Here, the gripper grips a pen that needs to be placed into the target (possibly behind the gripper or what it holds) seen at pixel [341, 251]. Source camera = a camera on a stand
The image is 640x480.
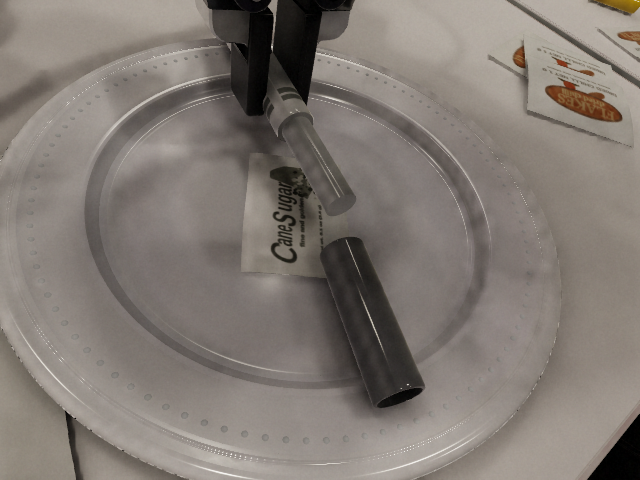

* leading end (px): (341, 205)
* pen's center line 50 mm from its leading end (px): (280, 101)
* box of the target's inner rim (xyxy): [320, 237, 363, 264]
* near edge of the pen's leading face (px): (338, 197)
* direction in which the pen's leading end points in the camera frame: [0.43, 0.80, -0.42]
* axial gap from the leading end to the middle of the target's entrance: 0.0135 m
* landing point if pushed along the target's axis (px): (355, 238)
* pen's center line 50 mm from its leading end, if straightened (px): (301, 111)
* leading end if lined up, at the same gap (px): (328, 218)
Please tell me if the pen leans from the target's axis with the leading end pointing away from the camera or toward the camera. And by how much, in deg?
away, 10°
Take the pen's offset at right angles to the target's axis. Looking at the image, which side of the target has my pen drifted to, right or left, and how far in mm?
Right, 5.3 mm
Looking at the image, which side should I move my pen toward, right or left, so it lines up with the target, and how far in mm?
Left, 5.3 mm
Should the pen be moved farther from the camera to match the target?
Yes
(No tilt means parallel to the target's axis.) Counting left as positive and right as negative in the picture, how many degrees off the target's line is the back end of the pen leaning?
6°
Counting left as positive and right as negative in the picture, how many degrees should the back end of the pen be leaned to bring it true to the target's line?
-6°
